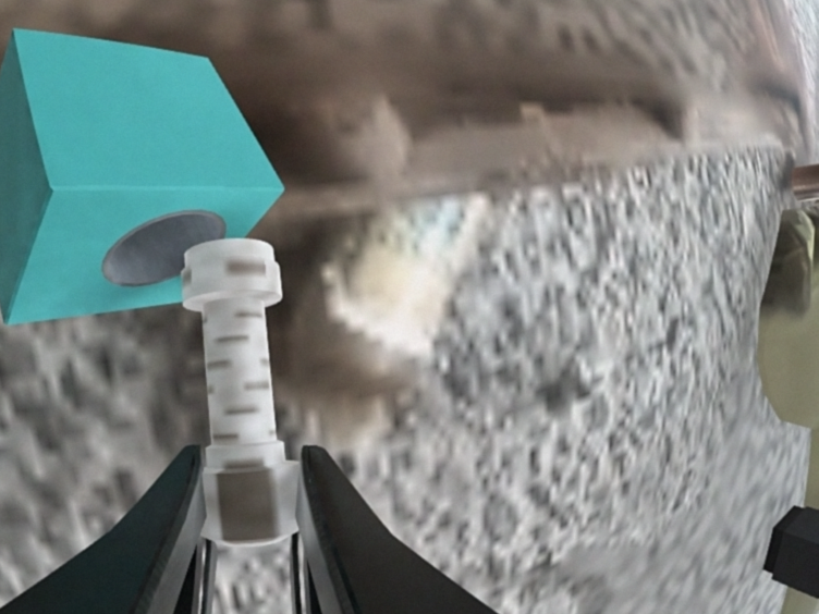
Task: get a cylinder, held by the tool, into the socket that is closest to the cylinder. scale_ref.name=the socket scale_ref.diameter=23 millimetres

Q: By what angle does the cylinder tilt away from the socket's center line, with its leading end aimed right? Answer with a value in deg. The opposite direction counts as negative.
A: 20.2
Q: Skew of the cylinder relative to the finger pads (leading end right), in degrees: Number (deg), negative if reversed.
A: -4.7
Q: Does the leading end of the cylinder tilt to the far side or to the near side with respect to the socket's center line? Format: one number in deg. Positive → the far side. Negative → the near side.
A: -6.5
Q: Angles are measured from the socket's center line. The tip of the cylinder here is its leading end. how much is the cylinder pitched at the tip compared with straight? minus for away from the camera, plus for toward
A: +6.5°
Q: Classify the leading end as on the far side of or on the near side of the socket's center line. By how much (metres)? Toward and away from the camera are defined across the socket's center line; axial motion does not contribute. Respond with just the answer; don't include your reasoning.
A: 0.0012 m to the far side
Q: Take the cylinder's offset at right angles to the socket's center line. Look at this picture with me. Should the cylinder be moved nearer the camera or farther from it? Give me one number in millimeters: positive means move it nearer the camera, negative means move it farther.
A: +1.2 mm
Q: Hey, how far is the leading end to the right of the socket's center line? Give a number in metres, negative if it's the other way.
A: 0.0111
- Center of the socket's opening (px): (165, 251)
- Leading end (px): (228, 251)
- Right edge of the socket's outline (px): (219, 226)
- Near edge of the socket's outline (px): (149, 224)
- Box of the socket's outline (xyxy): [107, 214, 220, 283]
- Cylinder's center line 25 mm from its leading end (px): (238, 382)
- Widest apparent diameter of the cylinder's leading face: 88 px
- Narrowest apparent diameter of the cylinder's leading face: 28 px
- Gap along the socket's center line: 0.0050 m
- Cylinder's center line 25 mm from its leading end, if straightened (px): (285, 367)
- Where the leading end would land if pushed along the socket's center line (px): (218, 230)
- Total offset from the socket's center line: 0.0112 m
